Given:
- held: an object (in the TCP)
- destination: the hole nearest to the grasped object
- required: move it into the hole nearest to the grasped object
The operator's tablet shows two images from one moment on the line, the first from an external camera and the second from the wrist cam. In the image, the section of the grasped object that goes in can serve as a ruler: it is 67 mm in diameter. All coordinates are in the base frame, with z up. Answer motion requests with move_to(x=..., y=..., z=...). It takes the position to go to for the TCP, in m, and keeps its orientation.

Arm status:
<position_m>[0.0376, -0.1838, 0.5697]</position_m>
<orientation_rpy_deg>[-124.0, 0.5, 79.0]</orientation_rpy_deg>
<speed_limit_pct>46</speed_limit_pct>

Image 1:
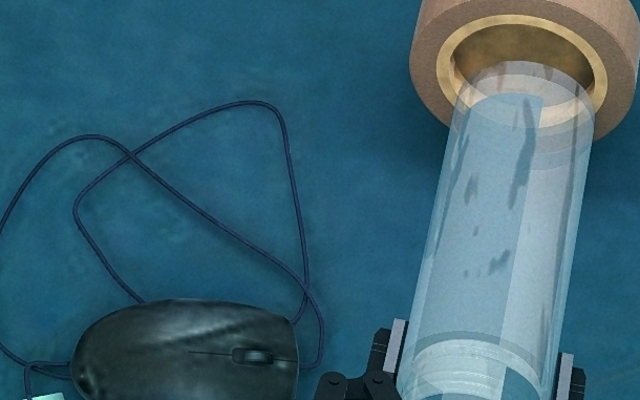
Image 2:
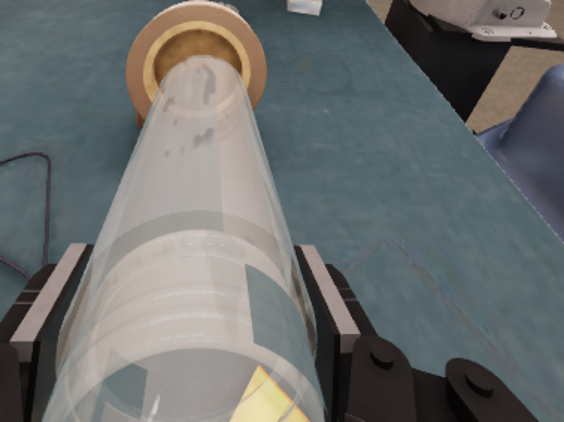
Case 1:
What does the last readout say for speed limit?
46%
